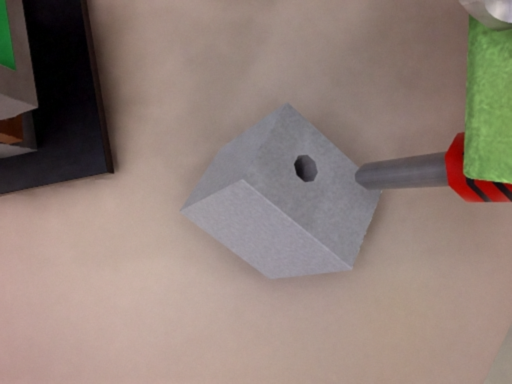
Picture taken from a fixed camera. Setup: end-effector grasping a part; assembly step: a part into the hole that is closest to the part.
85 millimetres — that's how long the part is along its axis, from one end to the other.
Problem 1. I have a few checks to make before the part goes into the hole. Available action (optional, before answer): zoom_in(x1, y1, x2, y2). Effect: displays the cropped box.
zoom_in(290, 40, 510, 260)
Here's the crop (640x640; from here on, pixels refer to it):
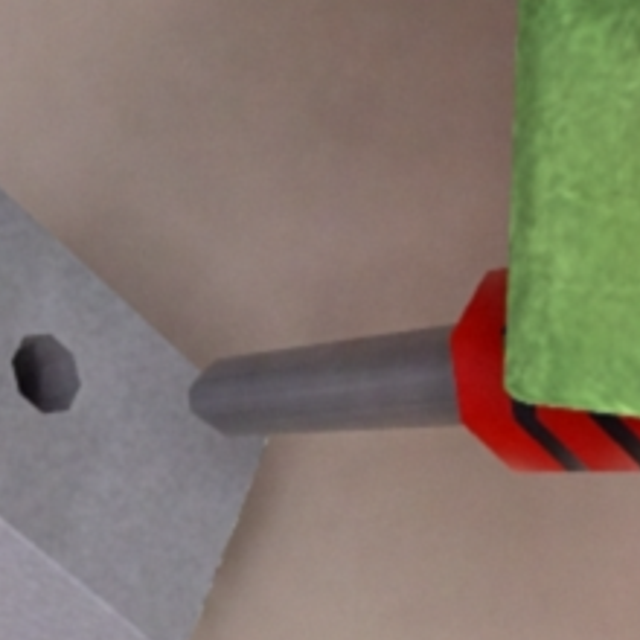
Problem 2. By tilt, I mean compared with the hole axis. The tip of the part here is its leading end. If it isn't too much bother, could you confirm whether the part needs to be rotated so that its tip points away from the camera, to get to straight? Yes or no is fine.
No
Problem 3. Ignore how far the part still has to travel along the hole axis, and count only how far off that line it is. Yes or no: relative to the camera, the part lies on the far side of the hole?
Yes
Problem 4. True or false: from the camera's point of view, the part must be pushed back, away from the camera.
False
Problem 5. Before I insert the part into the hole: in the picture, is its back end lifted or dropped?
Dropped
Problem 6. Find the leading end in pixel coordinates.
[207, 398]
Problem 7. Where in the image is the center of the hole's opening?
[46, 373]
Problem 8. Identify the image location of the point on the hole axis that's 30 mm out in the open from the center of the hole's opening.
[236, 288]
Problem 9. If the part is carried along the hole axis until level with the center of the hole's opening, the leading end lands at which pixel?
[97, 437]
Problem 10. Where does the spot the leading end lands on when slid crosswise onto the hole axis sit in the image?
[152, 326]
